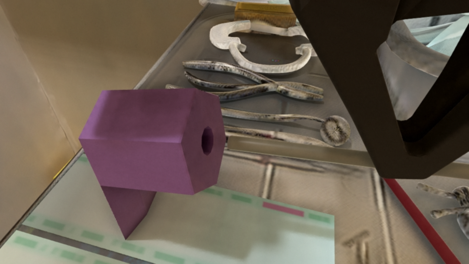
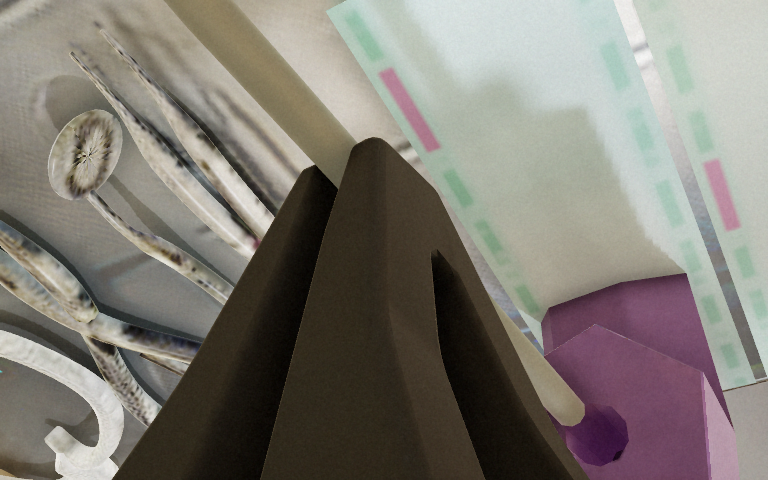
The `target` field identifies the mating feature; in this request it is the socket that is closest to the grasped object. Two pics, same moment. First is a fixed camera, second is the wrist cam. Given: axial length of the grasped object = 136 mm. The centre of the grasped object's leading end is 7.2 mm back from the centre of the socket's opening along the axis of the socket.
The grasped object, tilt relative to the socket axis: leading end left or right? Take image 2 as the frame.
right

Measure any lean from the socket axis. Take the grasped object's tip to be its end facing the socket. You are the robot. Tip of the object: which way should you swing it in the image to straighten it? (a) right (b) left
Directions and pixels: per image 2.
b

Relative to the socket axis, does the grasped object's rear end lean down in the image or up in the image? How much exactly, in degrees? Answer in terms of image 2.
10.6° up

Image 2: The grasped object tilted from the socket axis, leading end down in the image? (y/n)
yes

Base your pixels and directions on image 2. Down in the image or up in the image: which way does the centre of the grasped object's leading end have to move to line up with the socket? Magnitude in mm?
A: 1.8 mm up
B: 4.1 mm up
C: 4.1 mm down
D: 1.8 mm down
D
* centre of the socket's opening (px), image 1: x=207, y=140
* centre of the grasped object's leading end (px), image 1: x=228, y=142
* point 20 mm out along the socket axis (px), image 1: x=260, y=142
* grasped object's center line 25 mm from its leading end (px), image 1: x=296, y=150
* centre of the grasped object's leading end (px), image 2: x=572, y=413
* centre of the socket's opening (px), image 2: x=596, y=434
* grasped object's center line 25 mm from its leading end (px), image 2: x=504, y=339
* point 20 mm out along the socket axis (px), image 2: x=560, y=399
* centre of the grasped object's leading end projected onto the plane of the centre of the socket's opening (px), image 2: x=584, y=425
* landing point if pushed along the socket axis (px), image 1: x=210, y=141
